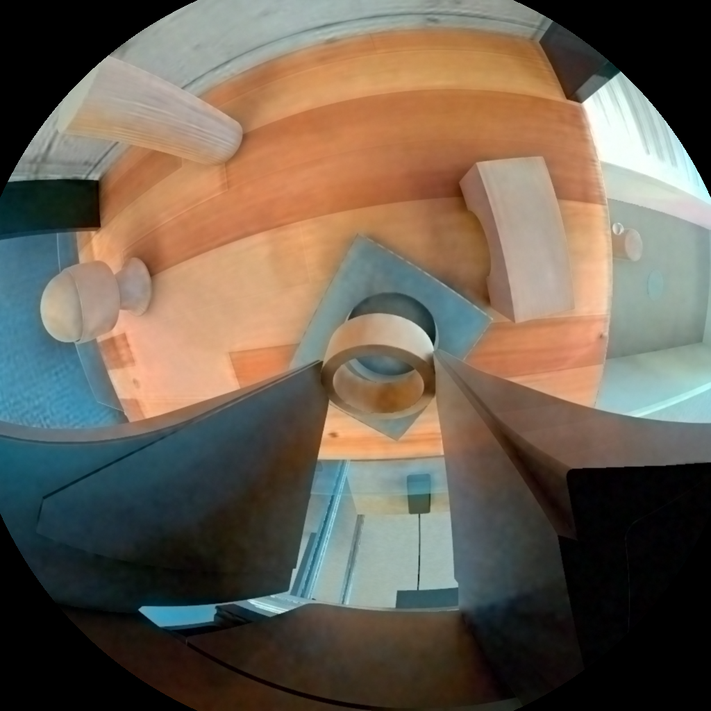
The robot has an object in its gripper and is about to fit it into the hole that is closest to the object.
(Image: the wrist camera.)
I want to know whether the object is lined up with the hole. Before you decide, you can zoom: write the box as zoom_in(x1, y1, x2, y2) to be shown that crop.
zoom_in(270, 240, 460, 430)
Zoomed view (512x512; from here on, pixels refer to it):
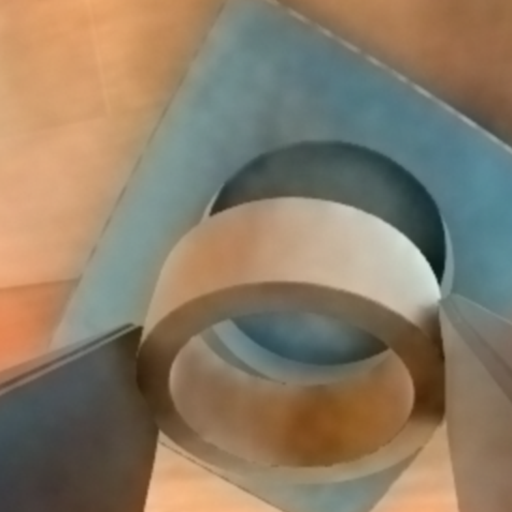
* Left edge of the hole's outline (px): (194, 251)
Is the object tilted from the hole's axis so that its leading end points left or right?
Left
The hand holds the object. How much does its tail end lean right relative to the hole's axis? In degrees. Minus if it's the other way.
3.6
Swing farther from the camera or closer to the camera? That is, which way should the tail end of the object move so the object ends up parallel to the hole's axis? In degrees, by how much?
Closer, 22.9 degrees
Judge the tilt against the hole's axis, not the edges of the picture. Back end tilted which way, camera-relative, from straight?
Away from the camera.
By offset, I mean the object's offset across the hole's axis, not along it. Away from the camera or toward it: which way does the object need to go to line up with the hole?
toward
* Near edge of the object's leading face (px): (319, 198)
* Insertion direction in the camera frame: [0.16, -0.36, 0.92]
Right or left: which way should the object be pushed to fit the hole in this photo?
It should be pushed to the right.
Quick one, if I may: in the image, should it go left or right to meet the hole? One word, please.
right
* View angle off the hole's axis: 18.3 degrees
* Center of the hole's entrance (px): (322, 271)
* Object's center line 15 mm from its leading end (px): (290, 399)
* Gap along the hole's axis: 13.2 mm
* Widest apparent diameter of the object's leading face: 285 px
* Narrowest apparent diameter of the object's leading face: 205 px
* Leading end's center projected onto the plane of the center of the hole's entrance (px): (304, 283)
